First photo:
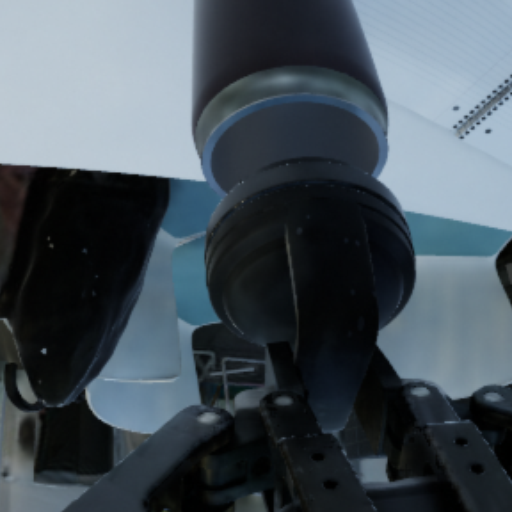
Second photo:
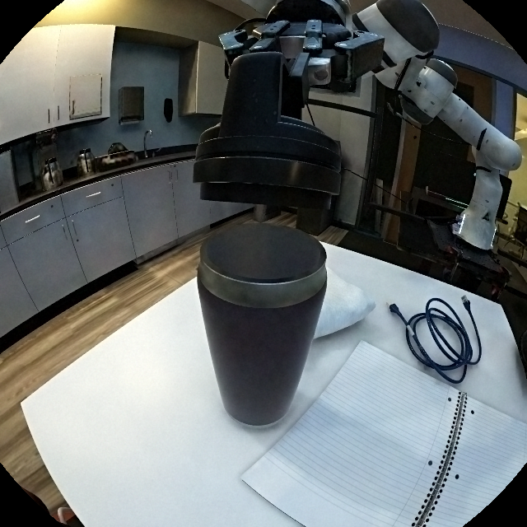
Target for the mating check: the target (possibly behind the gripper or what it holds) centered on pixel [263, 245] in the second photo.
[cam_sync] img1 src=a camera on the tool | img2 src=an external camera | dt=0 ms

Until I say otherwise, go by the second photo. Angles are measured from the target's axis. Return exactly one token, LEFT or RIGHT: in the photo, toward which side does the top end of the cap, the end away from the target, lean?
RIGHT
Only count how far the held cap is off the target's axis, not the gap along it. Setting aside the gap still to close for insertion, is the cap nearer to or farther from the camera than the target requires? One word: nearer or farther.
nearer
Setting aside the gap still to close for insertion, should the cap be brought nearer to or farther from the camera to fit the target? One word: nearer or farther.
farther
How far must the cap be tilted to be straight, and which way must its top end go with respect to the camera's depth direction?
14 degrees, top end toward the camera
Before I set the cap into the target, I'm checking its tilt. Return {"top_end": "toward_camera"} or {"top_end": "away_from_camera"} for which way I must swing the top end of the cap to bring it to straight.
{"top_end": "toward_camera"}
